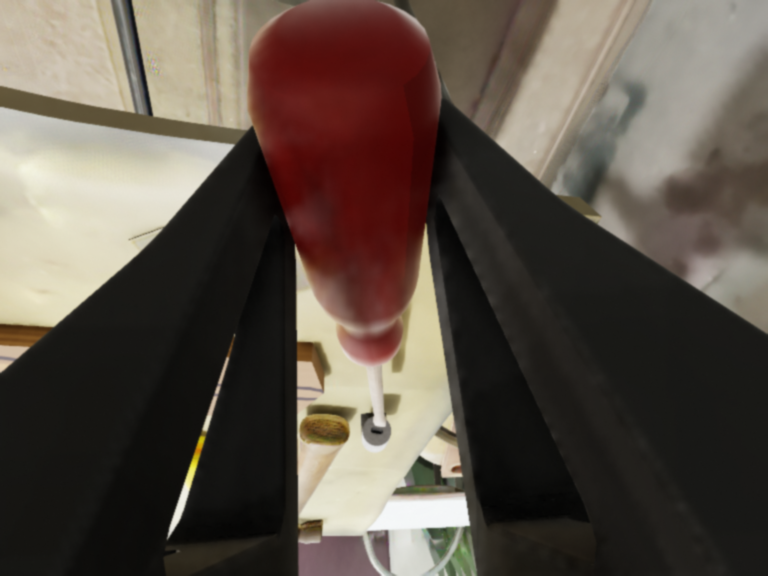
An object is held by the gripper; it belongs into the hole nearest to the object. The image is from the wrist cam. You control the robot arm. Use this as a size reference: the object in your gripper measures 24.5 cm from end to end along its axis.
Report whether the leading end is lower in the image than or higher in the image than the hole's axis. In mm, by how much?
lower, 2.6 mm
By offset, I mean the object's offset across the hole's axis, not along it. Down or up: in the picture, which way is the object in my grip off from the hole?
down
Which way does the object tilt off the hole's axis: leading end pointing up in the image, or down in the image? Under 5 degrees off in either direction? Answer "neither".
neither
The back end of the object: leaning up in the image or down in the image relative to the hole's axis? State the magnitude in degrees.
down, 1 degree
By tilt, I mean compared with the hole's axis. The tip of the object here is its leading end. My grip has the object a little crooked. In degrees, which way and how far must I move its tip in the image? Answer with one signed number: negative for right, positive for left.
4°
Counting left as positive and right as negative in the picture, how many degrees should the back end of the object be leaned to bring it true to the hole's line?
-4°
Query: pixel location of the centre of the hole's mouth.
(376, 430)
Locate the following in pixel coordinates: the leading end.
(380, 425)
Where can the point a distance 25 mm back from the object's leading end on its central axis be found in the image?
(379, 417)
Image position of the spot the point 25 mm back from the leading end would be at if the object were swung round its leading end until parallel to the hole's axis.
(382, 416)
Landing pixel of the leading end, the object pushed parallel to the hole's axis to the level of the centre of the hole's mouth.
(377, 434)
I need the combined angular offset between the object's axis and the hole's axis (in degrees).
4 degrees
